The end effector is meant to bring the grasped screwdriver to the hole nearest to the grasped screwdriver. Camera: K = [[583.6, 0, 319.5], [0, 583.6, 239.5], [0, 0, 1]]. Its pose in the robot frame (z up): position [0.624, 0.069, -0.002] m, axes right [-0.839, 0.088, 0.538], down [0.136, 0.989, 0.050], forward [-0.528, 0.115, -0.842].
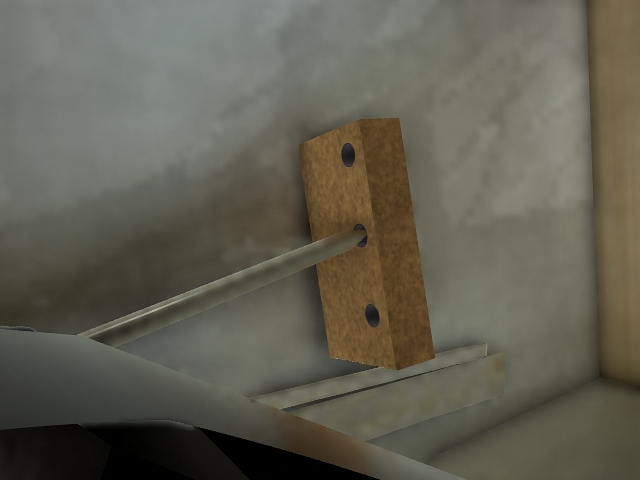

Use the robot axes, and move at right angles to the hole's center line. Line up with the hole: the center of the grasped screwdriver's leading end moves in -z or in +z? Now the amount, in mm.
-z, 5 mm
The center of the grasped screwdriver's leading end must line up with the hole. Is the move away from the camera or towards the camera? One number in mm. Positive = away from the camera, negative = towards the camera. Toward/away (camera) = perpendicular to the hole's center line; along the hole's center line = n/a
+5
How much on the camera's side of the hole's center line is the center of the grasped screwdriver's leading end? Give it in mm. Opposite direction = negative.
+5
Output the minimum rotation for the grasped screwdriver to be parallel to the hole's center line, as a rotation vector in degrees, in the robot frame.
[0, 2, -10]
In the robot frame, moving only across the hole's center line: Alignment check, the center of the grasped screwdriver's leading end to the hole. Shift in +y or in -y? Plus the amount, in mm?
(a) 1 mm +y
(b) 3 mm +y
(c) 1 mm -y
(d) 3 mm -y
a
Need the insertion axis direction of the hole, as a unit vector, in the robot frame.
[-1.00, 0.00, 0.00]
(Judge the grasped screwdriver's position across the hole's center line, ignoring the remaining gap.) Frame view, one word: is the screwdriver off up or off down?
up
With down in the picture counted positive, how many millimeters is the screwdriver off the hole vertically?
-1 mm
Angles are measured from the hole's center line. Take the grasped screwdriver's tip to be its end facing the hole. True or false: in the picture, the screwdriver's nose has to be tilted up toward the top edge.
False
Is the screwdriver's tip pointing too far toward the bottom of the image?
No
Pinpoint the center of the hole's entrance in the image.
(360, 235)
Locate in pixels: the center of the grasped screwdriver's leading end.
(365, 232)
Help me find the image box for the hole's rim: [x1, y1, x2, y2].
[353, 224, 366, 246]
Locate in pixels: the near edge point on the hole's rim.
(366, 234)
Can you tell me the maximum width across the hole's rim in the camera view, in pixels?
22 px
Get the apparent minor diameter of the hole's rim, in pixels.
13 px
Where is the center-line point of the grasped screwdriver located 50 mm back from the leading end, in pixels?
(232, 287)
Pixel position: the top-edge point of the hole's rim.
(358, 224)
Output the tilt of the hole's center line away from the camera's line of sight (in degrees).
54°
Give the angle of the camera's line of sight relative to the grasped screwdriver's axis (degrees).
54°
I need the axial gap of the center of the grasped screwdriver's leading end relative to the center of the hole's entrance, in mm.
1 mm
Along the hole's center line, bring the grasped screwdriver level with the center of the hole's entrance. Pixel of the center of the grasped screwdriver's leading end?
(368, 232)
